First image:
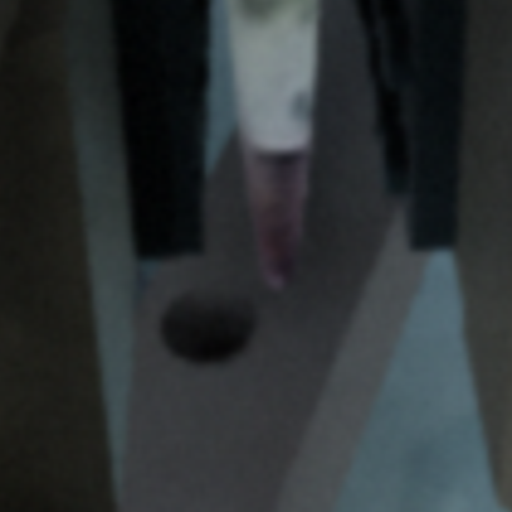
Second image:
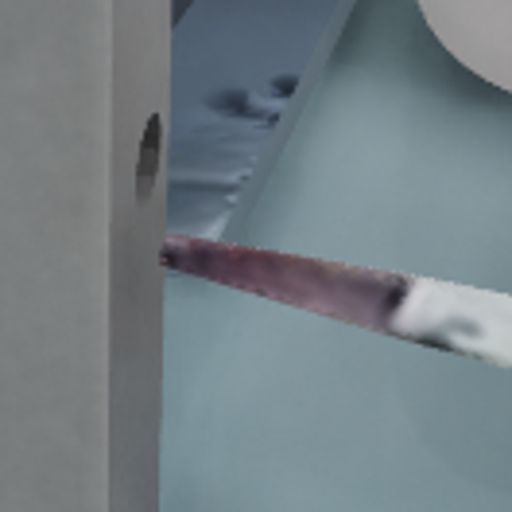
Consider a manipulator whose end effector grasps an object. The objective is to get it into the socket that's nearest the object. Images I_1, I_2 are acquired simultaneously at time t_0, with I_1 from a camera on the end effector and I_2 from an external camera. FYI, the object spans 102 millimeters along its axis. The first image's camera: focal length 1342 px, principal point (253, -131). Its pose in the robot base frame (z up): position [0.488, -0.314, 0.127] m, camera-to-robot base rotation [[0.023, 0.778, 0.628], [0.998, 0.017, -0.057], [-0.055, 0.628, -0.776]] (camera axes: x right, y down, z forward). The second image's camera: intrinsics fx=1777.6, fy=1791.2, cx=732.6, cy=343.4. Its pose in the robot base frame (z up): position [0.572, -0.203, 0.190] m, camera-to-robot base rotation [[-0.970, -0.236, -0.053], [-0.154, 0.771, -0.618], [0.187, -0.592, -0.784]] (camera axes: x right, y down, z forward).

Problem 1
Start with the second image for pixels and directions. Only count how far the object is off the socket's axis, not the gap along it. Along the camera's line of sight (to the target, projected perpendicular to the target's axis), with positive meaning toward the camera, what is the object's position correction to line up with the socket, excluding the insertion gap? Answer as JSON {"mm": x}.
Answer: {"mm": -2.5}
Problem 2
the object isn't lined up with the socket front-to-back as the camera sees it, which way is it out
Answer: forward, toward the camera
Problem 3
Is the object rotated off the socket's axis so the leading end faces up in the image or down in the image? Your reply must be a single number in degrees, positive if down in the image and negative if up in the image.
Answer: -5
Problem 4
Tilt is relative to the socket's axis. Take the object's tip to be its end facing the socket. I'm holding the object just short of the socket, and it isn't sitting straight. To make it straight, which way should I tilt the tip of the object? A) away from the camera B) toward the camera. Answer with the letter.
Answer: B
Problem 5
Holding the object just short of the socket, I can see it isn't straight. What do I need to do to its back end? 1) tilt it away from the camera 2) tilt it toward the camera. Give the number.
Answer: 1
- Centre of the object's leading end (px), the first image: (278, 275)
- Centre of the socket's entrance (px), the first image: (208, 323)
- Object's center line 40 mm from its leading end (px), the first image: (273, 37)
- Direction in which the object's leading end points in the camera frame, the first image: [0.02, 0.78, 0.63]
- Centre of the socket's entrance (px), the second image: (148, 162)
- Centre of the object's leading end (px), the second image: (165, 249)
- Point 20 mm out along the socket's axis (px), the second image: (335, 191)
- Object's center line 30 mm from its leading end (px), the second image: (440, 315)
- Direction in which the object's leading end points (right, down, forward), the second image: [-0.97, -0.23, -0.05]
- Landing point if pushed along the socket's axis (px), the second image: (132, 244)
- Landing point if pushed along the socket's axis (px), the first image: (282, 292)
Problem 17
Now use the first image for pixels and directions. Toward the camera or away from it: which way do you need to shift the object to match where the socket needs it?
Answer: Toward
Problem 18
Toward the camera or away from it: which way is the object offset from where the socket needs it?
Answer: Away
